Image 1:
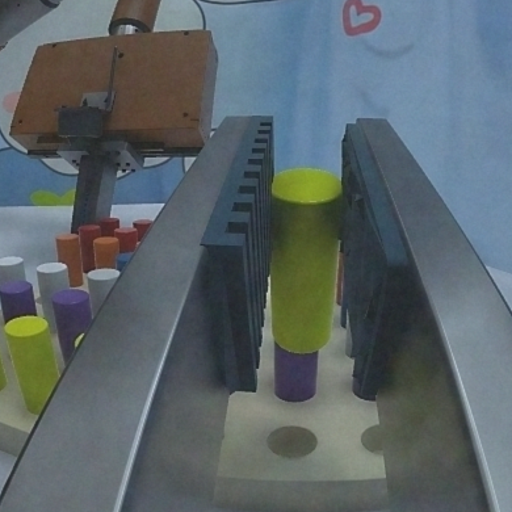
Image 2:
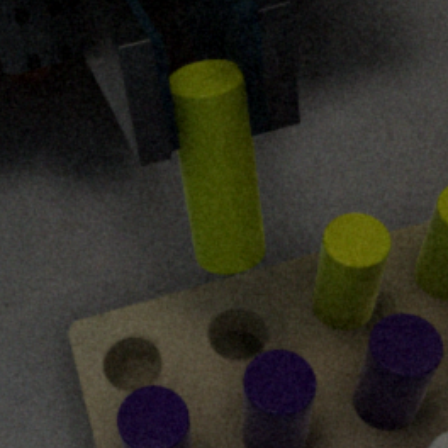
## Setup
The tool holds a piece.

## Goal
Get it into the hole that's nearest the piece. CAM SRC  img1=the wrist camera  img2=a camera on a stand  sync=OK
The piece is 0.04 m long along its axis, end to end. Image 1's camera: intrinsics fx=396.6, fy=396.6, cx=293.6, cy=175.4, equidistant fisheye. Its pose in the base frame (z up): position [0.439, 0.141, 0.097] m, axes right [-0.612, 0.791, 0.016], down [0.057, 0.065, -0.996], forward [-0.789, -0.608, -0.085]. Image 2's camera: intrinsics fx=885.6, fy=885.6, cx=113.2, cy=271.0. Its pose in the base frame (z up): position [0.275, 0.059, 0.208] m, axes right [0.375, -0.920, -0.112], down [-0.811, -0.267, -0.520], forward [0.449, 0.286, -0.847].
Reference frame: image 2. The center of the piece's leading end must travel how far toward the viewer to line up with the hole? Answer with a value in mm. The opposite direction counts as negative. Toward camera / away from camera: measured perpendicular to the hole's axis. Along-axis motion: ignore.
-0.6

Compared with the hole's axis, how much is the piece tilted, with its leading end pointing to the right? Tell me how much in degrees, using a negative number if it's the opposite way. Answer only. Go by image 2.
7

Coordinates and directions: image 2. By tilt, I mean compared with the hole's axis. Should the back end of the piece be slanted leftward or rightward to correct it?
It should be slanted rightward.

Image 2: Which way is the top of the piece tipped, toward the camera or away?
away

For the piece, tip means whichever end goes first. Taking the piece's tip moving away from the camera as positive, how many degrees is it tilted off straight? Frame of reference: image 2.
-20°
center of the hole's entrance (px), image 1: (292, 440)
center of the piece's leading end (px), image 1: (301, 331)
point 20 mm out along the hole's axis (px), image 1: (293, 386)
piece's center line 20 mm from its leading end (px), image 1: (303, 269)
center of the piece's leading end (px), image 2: (230, 254)
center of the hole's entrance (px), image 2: (237, 333)
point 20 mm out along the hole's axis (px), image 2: (238, 291)
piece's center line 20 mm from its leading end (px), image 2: (218, 172)
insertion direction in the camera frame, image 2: [0.11, 0.52, 0.85]
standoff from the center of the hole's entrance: 36.6 mm
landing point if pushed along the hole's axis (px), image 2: (230, 335)
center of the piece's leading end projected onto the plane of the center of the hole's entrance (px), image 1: (298, 440)
